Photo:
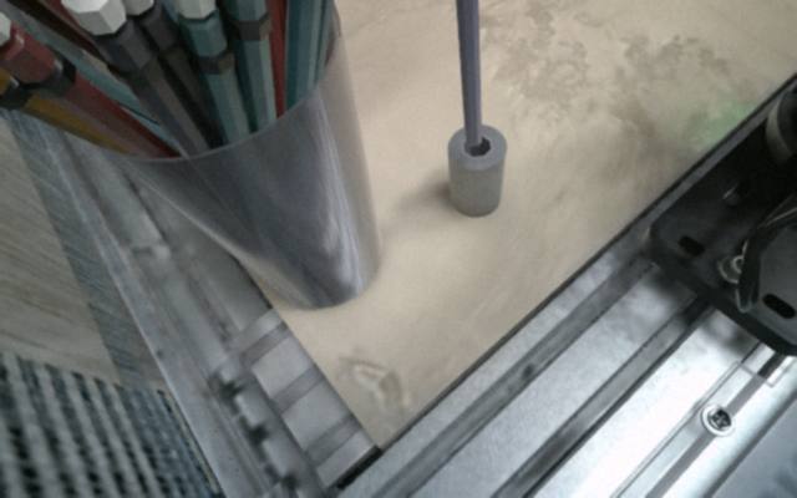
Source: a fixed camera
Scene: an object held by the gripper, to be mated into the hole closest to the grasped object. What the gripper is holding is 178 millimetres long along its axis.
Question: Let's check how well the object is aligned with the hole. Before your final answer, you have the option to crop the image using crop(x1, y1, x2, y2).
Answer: crop(400, 80, 550, 230)
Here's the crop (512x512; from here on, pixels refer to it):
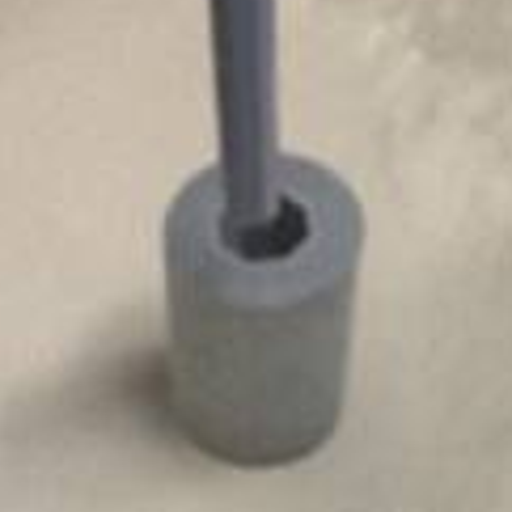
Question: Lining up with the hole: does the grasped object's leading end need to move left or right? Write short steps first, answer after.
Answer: Bottom at [251, 211], hole at [263, 226]
Gap along the axis ≈ 15.8 mm
Pushed straight in, it lands at [249, 292]
Its miss has a component of 11.9 px left
Scale that way ≈ 7.63 px/mm
Offset = 11.9 / 7.63 = 1.6 mm
Answer: right
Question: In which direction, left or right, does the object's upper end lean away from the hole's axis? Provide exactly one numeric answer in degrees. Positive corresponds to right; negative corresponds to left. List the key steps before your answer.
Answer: Bottom at [251, 211]
20 mm back along its center line: [245, 84]
If it were straight, that would be at [253, 90]
The difference has a component of 8.4 px left
At about 9.11 px/mm, that's 8.4 / 9.11 = 0.9 mm
Its upper end leans asin(0.9 / 20) = 3° that way, so its bottom points right
Answer: -3
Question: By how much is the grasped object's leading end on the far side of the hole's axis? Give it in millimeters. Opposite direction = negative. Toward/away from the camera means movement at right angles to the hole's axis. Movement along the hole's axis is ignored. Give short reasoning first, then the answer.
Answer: Bottom at [251, 211], hole at [263, 226]
Gap along the axis ≈ 15.8 mm
Pushed straight in, it lands at [249, 292]
Its miss has a component of 66.0 px toward the camera
Scale that way ≈ 5.96 px/mm
Offset = 66.0 / 5.96 = 11.1 mm
Answer: -11.1
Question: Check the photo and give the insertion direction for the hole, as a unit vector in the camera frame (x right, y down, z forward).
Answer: [0.13, 0.47, 0.87]
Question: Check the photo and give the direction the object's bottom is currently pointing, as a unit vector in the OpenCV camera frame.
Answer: [0.17, 0.51, 0.84]
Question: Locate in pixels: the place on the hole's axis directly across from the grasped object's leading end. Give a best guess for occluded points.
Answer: [265, 142]
